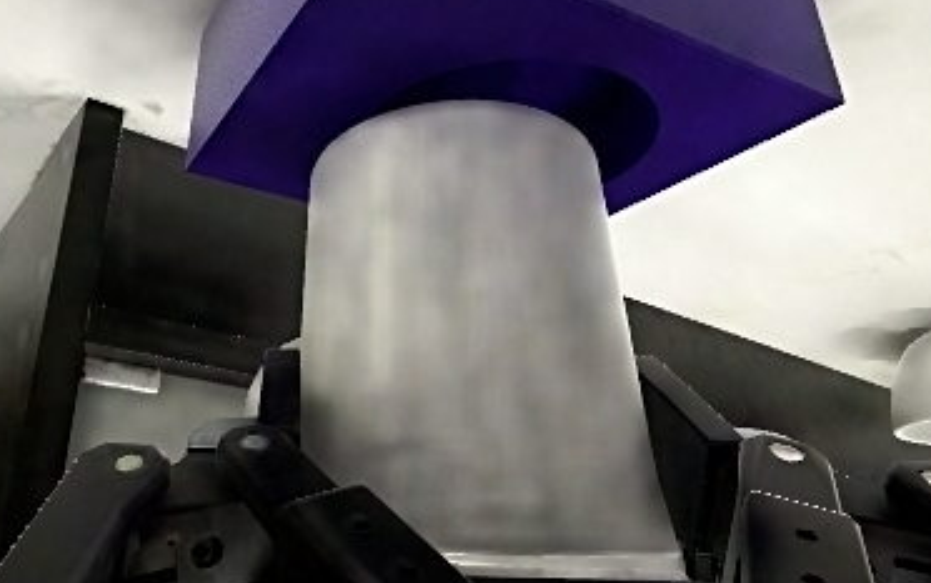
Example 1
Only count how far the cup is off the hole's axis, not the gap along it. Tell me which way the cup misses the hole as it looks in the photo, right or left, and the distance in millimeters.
Left, 12 millimeters
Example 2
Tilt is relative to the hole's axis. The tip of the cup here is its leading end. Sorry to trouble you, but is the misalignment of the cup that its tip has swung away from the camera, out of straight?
No
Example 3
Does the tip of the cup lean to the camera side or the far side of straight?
It leans to the camera side, by 2.3°.
